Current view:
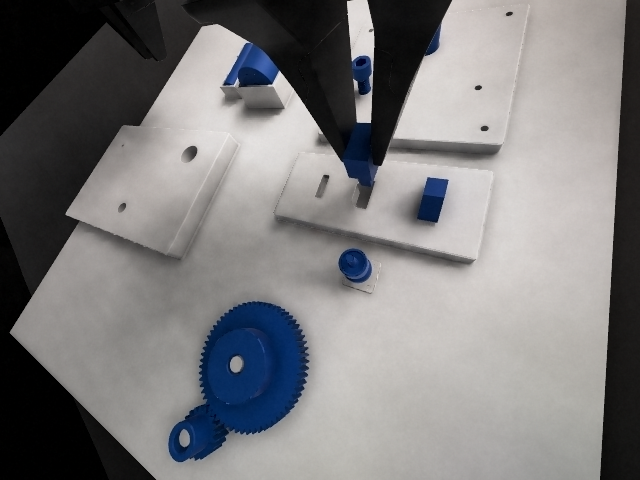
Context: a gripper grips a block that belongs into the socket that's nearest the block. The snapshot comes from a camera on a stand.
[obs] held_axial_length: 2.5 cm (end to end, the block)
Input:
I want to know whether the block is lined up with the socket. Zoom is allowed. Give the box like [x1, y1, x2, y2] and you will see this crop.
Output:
[320, 90, 440, 210]
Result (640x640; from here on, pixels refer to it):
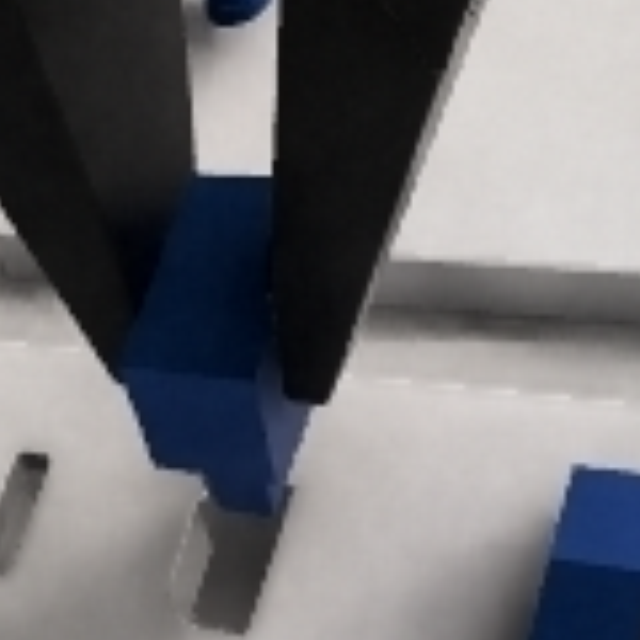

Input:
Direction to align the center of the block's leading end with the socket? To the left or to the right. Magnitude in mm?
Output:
6.0 mm left

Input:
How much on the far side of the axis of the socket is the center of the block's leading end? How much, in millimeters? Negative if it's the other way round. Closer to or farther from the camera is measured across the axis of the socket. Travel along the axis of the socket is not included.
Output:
5.9

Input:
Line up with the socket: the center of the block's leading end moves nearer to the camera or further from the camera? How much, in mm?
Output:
5.9 mm nearer

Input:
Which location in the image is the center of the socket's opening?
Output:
(226, 552)

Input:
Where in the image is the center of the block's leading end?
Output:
(260, 443)

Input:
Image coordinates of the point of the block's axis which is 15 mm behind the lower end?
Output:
(239, 350)

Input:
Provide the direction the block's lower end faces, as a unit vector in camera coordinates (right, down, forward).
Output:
[0.32, 0.33, 0.89]

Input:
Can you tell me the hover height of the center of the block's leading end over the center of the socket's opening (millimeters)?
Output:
9.5

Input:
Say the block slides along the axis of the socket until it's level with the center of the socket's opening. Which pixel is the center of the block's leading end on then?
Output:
(270, 493)
